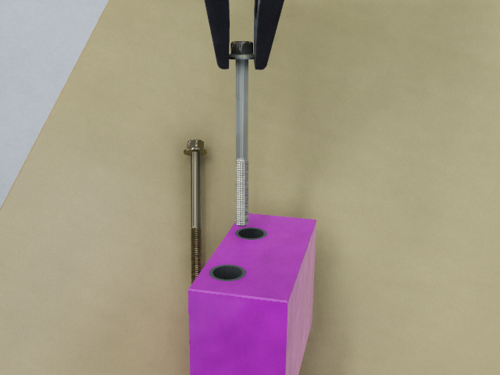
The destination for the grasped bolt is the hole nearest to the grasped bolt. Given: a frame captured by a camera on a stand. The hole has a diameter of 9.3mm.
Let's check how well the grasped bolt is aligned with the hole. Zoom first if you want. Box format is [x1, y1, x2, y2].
[170, 130, 300, 260]
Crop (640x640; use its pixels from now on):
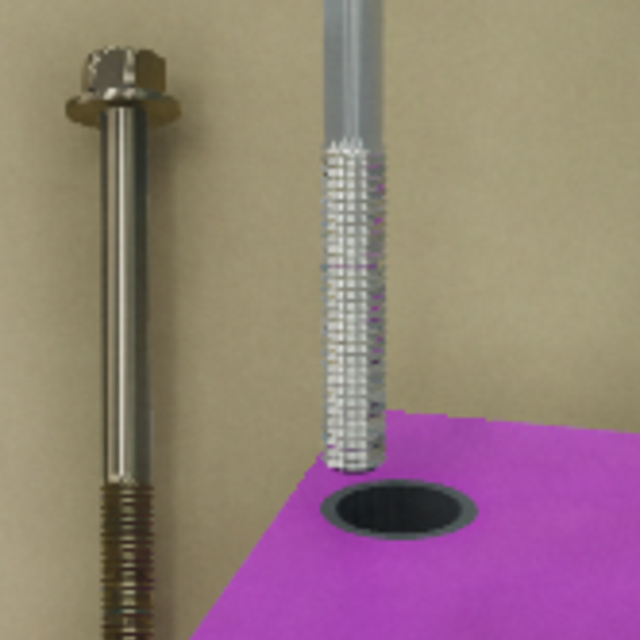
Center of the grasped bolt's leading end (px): (353, 466)
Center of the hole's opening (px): (399, 509)
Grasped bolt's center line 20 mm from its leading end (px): (353, 202)
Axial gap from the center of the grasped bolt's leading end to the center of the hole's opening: 4 mm
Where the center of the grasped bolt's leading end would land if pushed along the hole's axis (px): (353, 515)
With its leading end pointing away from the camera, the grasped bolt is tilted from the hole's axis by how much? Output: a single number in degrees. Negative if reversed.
-1.3
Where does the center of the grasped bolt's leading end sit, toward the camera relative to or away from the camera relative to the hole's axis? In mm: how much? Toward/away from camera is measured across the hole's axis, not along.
Toward, 1 mm
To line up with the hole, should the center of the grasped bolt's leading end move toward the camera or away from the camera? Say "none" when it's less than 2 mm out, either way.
none
